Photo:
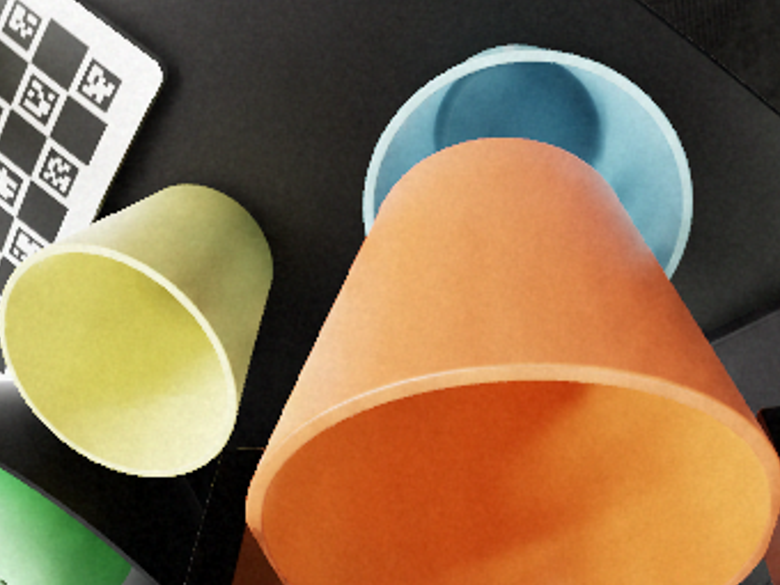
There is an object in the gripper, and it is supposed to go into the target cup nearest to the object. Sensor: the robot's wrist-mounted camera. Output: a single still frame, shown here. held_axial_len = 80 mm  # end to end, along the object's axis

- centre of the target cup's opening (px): [530, 216]
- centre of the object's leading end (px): [501, 249]
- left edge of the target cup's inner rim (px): [374, 231]
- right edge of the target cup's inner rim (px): [684, 199]
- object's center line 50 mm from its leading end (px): [510, 410]
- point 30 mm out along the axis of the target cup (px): [539, 272]
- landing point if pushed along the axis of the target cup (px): [500, 238]
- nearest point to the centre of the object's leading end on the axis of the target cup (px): [532, 227]
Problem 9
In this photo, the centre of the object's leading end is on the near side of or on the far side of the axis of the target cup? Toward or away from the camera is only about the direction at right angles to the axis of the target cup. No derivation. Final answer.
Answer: far side
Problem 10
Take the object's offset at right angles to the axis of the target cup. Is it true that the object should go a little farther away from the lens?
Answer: No
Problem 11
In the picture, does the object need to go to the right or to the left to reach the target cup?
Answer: It needs to go to the right.
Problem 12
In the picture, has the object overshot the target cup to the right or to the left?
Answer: It has overshot to the left.
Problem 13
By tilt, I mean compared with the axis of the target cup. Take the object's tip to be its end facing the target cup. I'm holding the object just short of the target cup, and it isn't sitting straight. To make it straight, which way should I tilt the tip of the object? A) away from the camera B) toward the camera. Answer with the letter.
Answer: A
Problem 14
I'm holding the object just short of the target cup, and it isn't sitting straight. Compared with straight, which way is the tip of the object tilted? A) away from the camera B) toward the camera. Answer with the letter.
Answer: B
